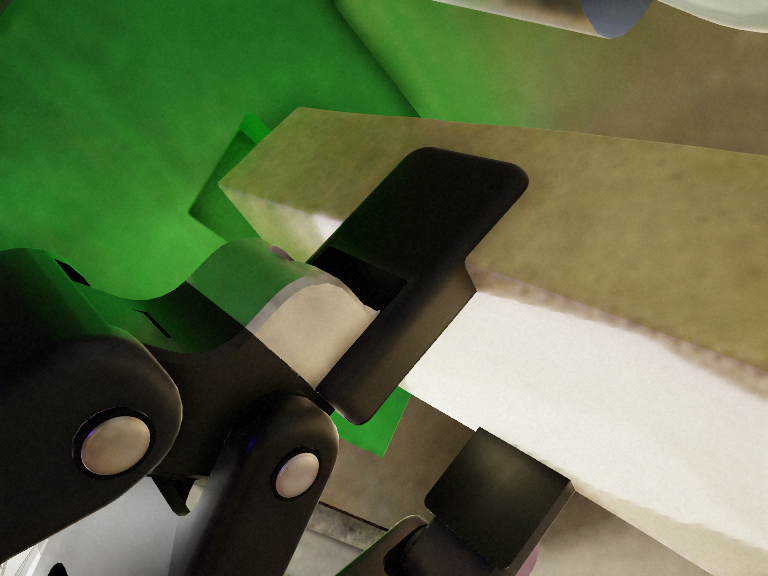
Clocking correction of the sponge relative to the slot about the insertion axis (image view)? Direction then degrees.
CCW 12 deg
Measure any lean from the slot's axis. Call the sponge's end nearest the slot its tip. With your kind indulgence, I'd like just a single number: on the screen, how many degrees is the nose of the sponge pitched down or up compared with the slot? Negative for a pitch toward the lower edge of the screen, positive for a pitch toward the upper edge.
+8°
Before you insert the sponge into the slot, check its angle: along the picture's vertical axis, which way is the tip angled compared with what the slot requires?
Up
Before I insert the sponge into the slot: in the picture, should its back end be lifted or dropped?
Lifted
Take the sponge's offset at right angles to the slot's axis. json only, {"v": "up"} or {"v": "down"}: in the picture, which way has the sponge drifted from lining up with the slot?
{"v": "down"}
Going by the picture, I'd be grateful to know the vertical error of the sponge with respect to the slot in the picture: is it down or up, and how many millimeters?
Down, 1 mm
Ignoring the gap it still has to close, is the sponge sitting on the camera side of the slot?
Yes
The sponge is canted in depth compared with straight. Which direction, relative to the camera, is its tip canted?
Away from the camera
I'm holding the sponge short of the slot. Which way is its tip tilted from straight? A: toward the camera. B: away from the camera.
B
